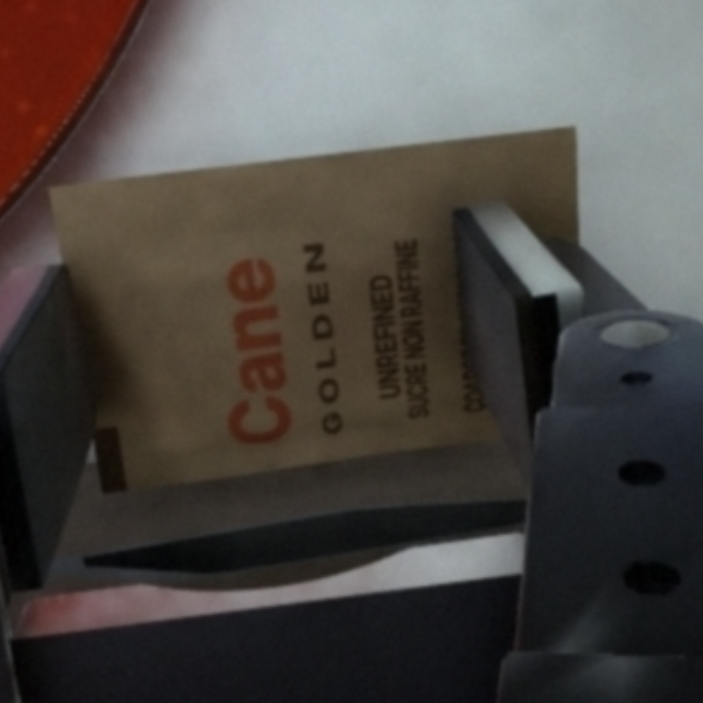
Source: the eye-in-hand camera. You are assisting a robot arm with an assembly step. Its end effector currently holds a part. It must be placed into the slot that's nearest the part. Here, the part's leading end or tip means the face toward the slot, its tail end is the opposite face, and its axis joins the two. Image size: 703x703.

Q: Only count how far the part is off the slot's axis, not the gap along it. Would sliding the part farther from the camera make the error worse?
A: Yes
